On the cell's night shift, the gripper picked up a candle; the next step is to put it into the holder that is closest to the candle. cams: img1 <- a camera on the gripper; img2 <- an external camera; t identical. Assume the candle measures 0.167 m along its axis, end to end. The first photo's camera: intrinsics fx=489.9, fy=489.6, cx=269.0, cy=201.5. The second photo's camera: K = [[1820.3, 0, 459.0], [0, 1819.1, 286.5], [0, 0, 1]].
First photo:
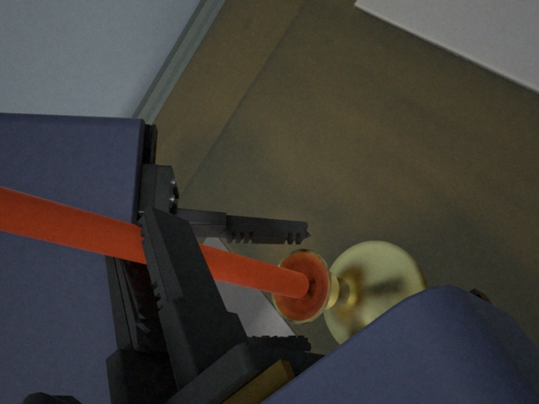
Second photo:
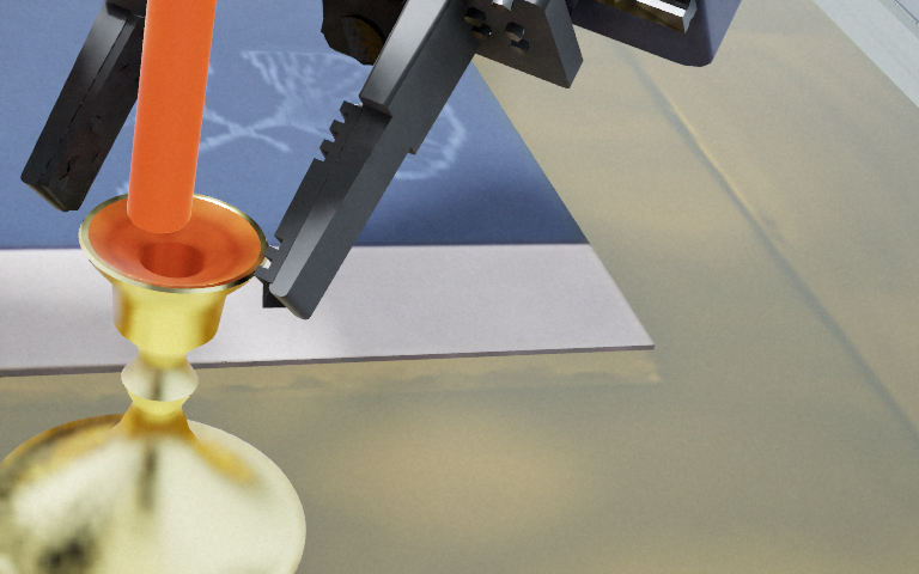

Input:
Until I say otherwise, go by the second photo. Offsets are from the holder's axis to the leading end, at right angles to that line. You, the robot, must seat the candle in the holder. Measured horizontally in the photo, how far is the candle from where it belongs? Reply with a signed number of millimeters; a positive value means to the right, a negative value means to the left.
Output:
-3.4 mm

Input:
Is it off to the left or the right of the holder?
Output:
left

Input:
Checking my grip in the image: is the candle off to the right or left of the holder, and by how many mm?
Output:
Left, 3.4 mm

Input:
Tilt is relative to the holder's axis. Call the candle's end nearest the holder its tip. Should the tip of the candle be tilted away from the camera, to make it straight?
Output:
No

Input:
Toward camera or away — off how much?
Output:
3.5 mm toward the camera.
